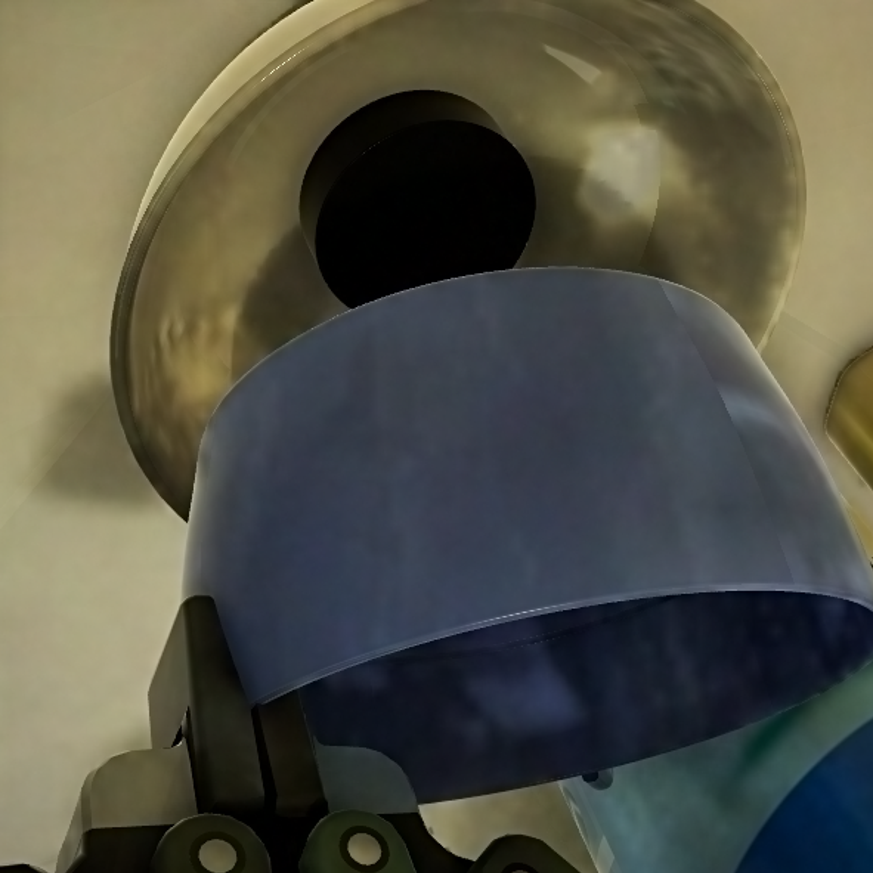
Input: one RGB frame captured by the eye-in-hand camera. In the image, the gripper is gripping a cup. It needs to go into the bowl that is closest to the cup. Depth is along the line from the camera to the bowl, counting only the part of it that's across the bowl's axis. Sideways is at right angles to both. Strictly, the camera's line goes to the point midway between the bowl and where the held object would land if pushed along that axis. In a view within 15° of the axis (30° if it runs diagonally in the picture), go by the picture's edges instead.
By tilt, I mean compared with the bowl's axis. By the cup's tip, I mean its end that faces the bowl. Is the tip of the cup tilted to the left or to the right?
The tip is tilted to the right.

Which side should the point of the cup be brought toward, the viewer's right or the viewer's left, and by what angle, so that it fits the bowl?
The viewer's left, 15°

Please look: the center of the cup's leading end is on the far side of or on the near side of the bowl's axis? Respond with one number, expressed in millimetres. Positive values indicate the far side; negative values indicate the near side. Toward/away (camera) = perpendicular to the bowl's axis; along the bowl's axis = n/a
-8.6

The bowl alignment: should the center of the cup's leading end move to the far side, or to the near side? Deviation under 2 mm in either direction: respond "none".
far side

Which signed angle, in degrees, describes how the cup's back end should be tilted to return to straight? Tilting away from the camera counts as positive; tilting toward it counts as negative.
-13°

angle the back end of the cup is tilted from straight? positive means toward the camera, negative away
-13°
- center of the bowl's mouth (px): (487, 338)
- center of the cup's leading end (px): (479, 431)
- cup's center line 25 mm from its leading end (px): (508, 563)
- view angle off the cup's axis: 62 degrees
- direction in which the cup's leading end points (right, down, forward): [-0.19, -0.88, 0.44]
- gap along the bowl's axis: 28.0 mm
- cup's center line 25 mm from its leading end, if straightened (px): (534, 534)
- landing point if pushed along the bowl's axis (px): (427, 334)
